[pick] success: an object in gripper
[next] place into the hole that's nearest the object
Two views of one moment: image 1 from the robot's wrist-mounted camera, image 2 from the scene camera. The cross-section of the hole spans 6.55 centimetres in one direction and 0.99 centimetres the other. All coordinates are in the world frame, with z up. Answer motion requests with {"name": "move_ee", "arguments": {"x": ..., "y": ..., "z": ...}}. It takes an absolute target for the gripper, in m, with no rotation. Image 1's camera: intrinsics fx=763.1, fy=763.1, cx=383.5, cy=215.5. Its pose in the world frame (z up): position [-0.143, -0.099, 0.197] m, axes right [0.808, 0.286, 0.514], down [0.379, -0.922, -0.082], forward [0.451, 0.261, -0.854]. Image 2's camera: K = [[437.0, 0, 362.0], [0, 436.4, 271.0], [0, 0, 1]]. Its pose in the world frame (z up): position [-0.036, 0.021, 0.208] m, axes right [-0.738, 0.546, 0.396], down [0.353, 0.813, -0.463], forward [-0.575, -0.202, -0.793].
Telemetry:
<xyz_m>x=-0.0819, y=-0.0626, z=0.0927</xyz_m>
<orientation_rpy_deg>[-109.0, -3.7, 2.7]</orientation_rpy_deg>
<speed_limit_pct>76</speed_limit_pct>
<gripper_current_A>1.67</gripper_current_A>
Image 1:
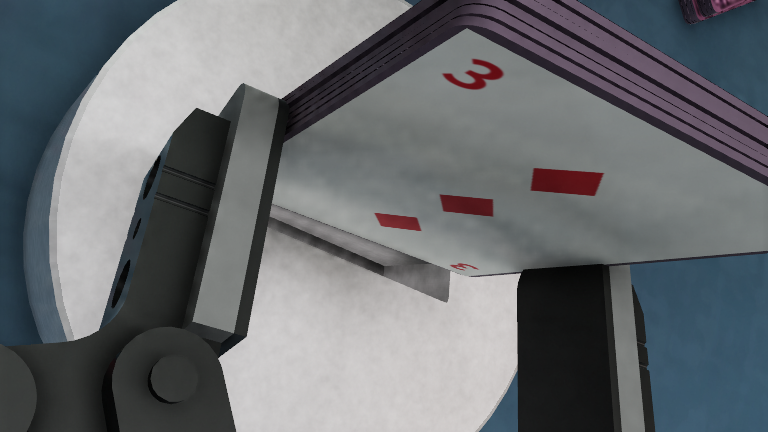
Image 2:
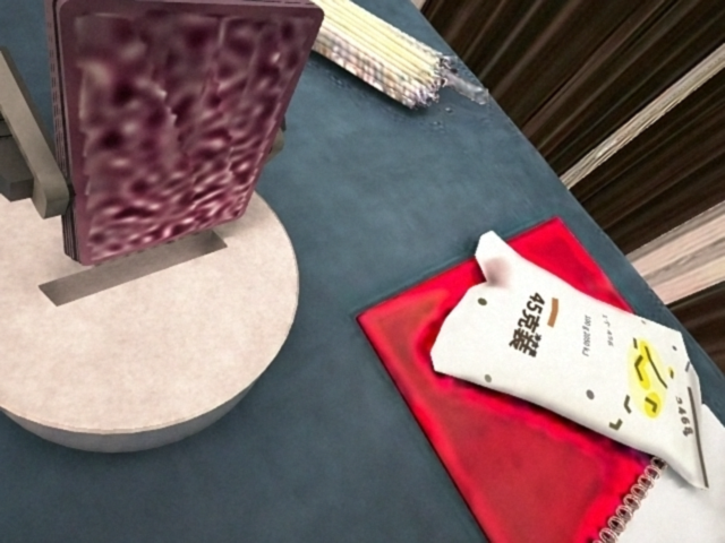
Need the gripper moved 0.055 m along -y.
{"name": "move_ee", "arguments": {"x": -0.0819, "y": -0.1176, "z": 0.0927}}
